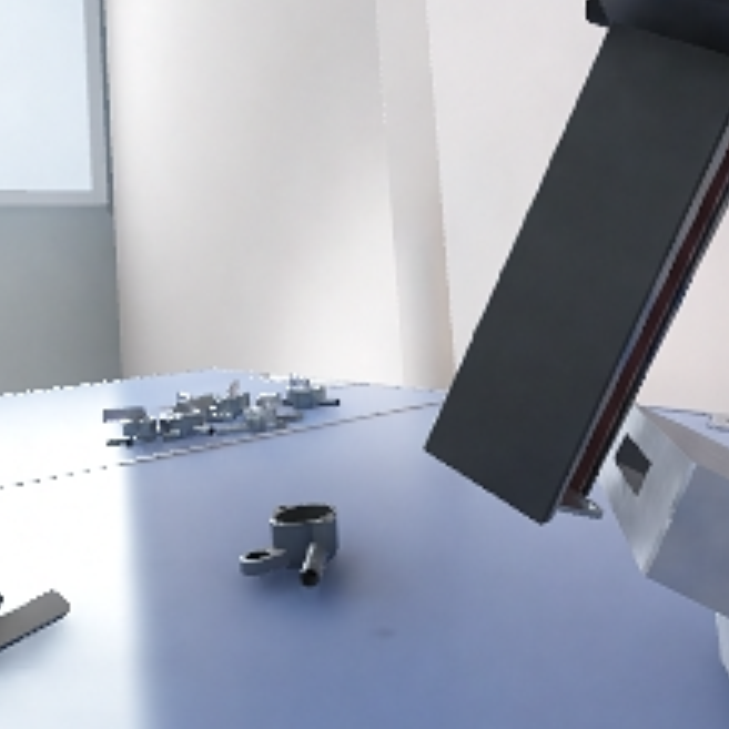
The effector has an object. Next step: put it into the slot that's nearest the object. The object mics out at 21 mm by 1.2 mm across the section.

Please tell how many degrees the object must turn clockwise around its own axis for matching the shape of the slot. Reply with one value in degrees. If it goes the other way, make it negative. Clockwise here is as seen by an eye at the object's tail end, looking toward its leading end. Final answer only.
-2

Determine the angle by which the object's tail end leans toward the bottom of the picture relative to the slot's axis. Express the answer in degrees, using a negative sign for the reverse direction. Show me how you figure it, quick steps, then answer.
Leading end at (603, 514)
10 mm back along its center line: (549, 488)
If it were straight, that would be at (549, 488)
The difference has a component of 0.8 px toward the bottom of the picture
At about 5.96 px/mm, that's 0.8 / 5.96 = 0.1 mm
Its tail end leans asin(0.1 / 10) = 1° that way, so its leading end points toward the top of the picture
So: +1

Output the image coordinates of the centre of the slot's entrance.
(630, 461)

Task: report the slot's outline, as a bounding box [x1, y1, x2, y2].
[613, 431, 651, 497]

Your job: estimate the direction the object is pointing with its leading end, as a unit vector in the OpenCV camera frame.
[0.91, 0.41, -0.06]

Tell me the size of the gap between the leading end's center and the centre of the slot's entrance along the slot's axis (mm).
1.9
